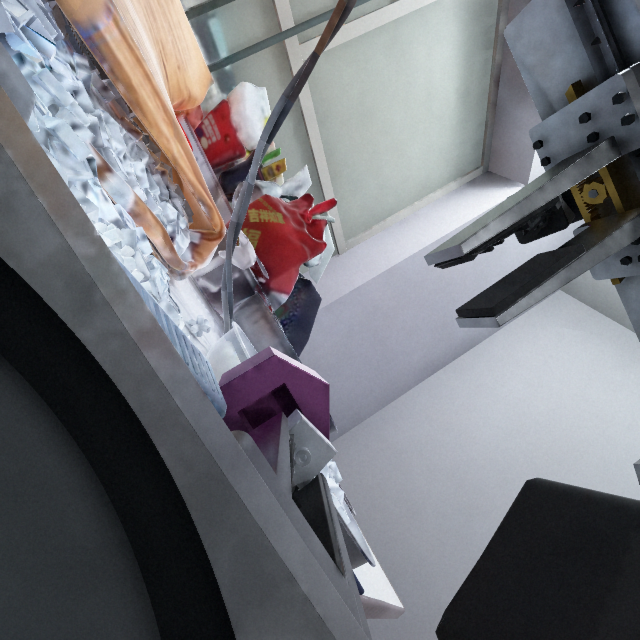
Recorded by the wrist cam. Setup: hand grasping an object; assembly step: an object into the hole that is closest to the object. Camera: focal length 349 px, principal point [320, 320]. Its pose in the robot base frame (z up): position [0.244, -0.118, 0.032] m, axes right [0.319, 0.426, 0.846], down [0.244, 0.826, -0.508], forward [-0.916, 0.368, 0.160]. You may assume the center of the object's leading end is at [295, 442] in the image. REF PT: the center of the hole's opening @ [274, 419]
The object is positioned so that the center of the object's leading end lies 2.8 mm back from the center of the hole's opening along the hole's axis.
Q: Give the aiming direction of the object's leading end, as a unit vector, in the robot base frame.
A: [-0.96, 0.29, -0.04]

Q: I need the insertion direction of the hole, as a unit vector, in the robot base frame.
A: [-0.97, 0.26, 0.00]

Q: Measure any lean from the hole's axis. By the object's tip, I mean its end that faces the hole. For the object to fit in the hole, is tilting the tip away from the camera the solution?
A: No

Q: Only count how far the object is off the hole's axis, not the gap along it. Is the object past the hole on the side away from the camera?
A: Yes

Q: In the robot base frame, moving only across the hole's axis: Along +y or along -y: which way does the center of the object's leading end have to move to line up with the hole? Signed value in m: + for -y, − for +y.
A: 0.0105

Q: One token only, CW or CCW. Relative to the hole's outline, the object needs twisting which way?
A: CW

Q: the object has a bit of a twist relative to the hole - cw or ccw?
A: ccw

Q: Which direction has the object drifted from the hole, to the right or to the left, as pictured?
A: It has drifted to the right.

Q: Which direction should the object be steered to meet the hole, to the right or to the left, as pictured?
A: It should be steered to the left.

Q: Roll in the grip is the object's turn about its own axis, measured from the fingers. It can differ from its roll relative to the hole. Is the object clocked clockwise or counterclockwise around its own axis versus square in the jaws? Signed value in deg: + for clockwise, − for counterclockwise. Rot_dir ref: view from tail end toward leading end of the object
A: -12

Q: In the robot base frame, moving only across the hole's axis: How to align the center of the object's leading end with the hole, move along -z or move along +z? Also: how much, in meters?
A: 0.0024 m -z

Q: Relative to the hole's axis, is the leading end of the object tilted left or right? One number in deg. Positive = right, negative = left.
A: -2
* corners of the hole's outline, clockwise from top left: [237, 412], [284, 382], [310, 426], [265, 456]
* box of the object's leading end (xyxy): [261, 408, 328, 476]
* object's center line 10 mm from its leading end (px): [300, 451]
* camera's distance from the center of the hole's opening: 13.7 cm
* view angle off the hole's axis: 18°
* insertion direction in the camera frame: [-0.20, -0.02, 0.98]
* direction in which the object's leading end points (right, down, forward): [-0.22, 0.02, 0.98]
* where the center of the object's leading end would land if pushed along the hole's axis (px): [294, 439]
